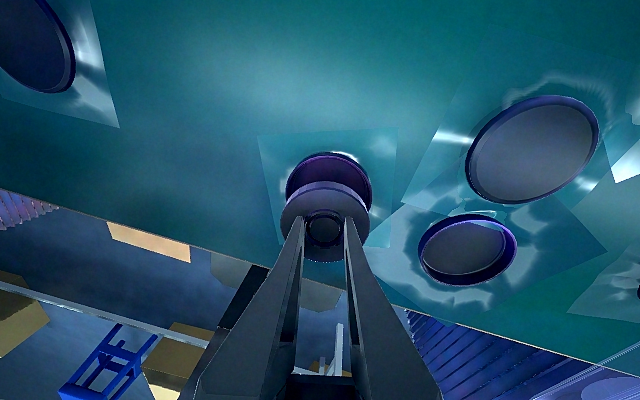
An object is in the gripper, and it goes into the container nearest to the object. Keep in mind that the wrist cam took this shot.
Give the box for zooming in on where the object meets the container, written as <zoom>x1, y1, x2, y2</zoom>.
<zoom>240, 120, 430, 310</zoom>
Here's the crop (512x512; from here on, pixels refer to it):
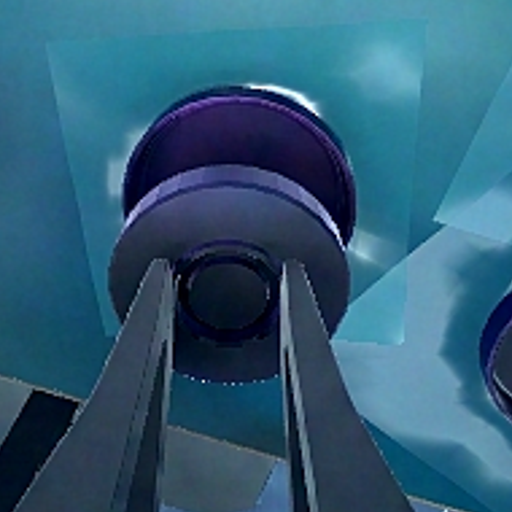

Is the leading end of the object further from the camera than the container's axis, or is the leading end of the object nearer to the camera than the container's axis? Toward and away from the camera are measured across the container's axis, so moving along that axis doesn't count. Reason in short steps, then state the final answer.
Leading end at (229, 266), container at (236, 211)
Gap along the axis ≈ 15.1 mm
Pushed straight in, it lands at (235, 236)
Its miss has a component of 25.1 px further from the camera
Scale that way ≈ 3.31 px/mm
Offset = 25.1 / 3.31 = 7.6 mm
Answer: Further

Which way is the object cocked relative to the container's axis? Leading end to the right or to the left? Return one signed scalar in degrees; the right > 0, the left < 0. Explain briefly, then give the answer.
Leading end at (229, 266)
10 mm back along its center line: (228, 289)
If it were straight, that would be at (224, 289)
The difference has a component of 3.6 px to the right
At about 4.37 px/mm, that's 3.6 / 4.37 = 0.8 mm
Its tail end leans asin(0.8 / 10) = 5° that way, so its leading end points to the left
Answer: -5

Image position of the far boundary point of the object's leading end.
(211, 352)

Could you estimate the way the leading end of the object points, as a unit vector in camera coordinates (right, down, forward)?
[0.04, -0.45, 0.89]

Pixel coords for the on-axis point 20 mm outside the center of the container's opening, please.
(227, 249)

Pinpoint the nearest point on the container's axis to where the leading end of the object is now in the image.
(230, 239)
